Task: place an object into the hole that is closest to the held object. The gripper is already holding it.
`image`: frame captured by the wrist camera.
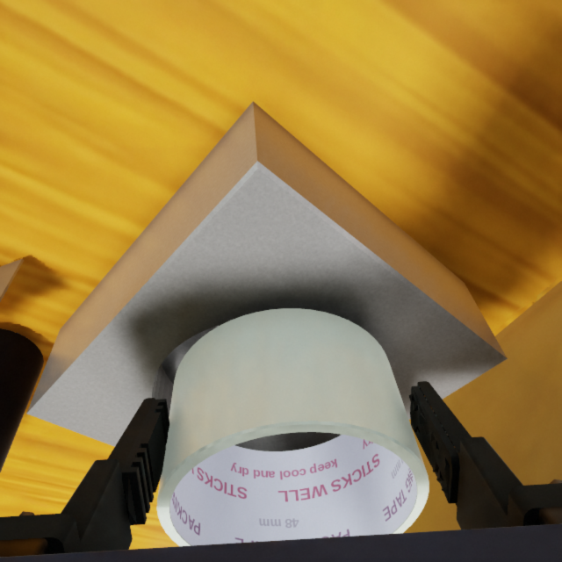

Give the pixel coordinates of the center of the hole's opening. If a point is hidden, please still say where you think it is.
x=263, y=397

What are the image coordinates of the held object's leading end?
x=283, y=391

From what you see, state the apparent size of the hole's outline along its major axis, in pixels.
220

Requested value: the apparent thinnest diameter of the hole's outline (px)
140

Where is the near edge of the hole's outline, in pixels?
x=256, y=318

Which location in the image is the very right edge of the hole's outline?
x=372, y=389

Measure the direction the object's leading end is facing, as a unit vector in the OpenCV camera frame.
[-0.07, -0.58, 0.81]

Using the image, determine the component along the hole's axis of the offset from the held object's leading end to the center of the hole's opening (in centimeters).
0.5

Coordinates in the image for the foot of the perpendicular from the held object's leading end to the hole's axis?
x=264, y=407

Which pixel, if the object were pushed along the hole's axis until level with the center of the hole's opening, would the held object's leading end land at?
x=282, y=381

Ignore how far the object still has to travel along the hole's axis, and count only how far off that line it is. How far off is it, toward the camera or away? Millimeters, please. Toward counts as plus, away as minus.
+9 mm

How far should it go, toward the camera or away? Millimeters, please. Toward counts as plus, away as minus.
-9 mm

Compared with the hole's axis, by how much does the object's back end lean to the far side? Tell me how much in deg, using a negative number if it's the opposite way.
-3

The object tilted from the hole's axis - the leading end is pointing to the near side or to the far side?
Far side
